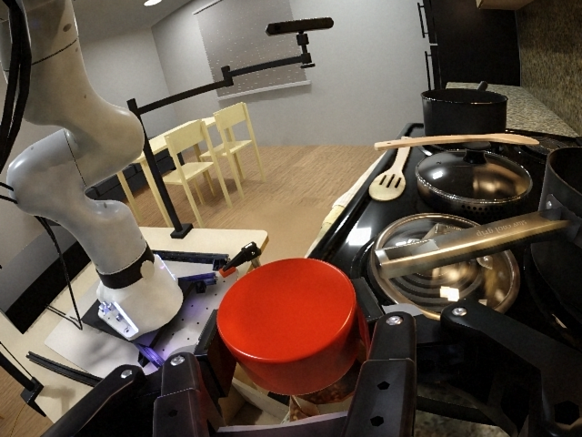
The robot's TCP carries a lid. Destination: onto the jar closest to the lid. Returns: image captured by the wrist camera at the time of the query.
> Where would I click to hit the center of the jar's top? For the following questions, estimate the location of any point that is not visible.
(326, 363)
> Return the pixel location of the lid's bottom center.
(298, 342)
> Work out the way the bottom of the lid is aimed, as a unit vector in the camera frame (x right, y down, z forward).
[0.22, 0.83, 0.51]
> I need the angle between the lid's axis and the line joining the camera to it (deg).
36
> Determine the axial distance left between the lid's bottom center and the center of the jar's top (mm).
32
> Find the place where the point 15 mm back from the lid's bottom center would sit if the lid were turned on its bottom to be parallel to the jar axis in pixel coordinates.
(291, 322)
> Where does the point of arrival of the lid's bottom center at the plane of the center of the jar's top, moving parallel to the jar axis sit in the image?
(309, 374)
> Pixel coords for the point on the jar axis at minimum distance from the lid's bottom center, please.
(318, 330)
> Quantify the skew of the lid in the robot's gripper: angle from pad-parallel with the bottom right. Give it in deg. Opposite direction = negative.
0
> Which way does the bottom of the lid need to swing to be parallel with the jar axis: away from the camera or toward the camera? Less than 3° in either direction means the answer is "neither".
neither
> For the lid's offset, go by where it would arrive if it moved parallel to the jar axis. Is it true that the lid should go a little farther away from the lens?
Yes
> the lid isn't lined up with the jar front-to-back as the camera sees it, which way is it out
forward, toward the camera
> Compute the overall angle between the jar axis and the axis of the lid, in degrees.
1
